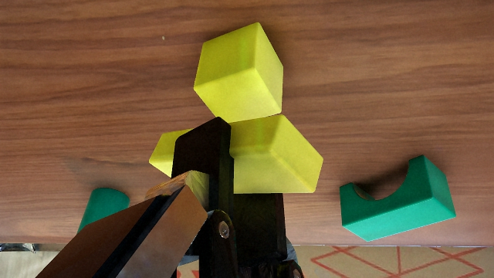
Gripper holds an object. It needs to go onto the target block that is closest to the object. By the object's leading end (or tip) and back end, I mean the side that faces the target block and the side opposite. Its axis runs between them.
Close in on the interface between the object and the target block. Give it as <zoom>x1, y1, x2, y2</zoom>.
<zoom>70, 18, 330, 278</zoom>
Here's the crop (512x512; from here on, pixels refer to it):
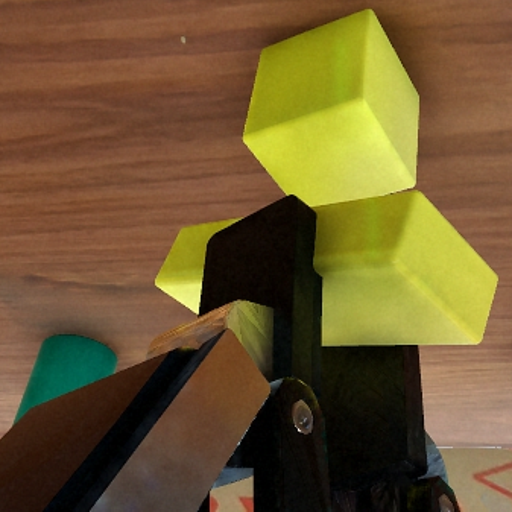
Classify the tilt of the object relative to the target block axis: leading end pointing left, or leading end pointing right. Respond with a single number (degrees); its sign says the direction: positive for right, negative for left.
+11
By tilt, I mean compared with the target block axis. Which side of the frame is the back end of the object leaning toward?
Left
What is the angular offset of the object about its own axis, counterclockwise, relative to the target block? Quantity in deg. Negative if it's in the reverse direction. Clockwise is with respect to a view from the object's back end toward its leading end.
+9
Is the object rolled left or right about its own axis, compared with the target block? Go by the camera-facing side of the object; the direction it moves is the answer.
Left
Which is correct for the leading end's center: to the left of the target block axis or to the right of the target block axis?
Right
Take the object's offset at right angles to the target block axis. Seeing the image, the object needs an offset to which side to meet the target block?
The left
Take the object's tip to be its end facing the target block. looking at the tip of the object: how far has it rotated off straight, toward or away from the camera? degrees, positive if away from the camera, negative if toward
-10°
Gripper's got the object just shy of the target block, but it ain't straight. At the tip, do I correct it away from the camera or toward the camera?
Away
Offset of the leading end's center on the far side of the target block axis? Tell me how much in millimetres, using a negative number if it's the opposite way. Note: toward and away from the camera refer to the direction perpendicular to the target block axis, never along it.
-2.5
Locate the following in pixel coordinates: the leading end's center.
(330, 248)
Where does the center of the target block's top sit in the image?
(330, 165)
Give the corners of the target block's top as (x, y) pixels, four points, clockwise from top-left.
(237, 138), (363, 99), (419, 190), (303, 219)
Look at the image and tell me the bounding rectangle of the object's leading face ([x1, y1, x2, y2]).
[180, 185, 501, 292]
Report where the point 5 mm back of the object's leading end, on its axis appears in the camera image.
(323, 270)
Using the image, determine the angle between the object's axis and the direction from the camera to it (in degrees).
64 degrees
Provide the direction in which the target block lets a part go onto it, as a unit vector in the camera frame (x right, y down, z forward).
[0.08, -0.79, 0.61]
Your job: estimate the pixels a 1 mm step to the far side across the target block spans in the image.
3.1
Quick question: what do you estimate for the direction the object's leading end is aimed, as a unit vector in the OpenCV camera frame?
[0.28, -0.84, 0.46]
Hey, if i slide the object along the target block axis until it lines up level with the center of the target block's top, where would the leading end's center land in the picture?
(341, 158)
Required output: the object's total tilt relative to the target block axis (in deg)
14 degrees
